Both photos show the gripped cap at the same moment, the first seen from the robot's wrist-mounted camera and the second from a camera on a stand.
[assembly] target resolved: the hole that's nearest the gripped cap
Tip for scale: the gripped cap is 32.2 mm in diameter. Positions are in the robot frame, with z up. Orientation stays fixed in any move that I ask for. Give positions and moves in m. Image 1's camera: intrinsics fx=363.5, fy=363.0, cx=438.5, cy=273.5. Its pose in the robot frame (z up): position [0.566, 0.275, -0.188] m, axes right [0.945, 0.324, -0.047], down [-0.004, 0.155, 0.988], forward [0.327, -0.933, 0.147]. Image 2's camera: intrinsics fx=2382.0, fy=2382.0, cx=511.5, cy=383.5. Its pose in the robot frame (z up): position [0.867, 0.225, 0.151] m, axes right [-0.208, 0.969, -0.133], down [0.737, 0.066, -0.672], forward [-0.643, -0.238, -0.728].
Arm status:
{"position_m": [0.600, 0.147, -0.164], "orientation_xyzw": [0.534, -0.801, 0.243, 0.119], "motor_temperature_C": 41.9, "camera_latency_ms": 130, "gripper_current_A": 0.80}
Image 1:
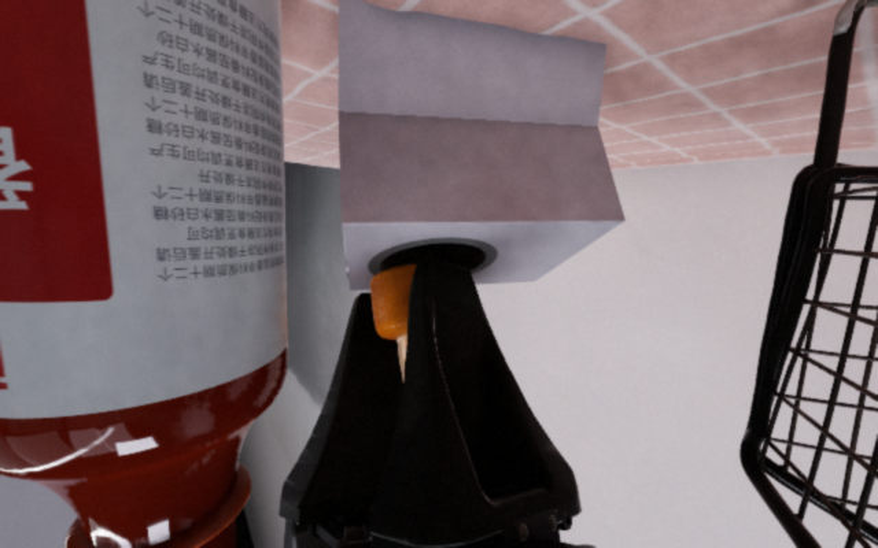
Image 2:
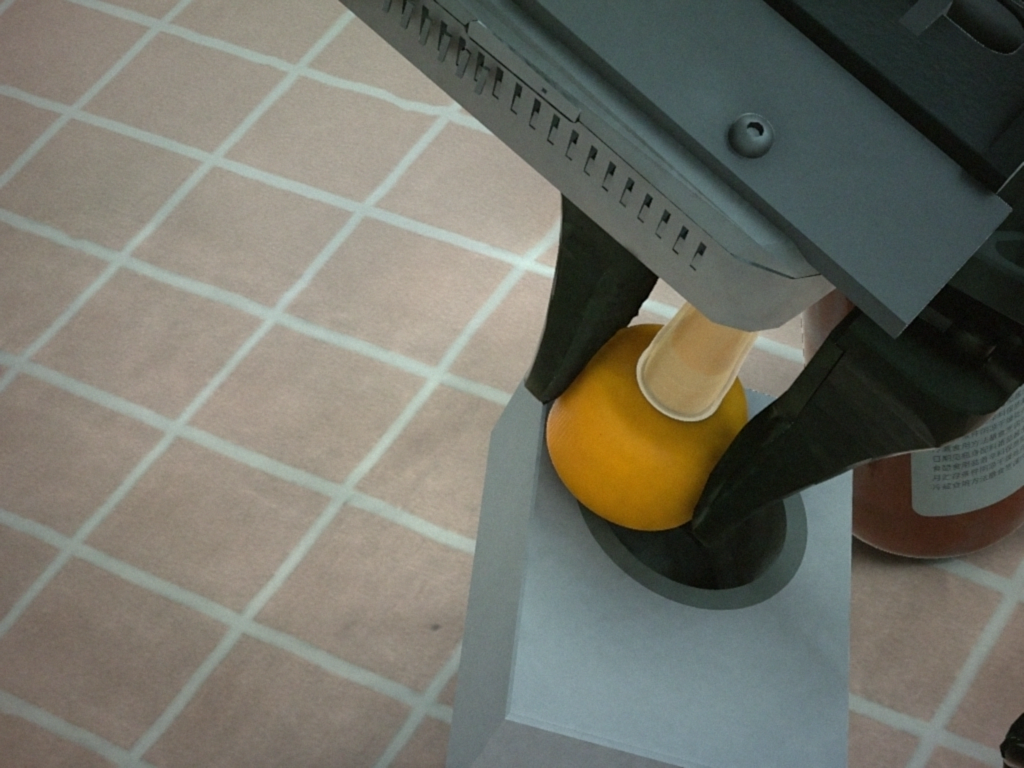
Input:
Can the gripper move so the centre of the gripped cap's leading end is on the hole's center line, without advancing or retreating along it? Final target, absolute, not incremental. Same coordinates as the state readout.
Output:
[0.604, 0.159, -0.170]
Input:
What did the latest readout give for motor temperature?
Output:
41.9 C
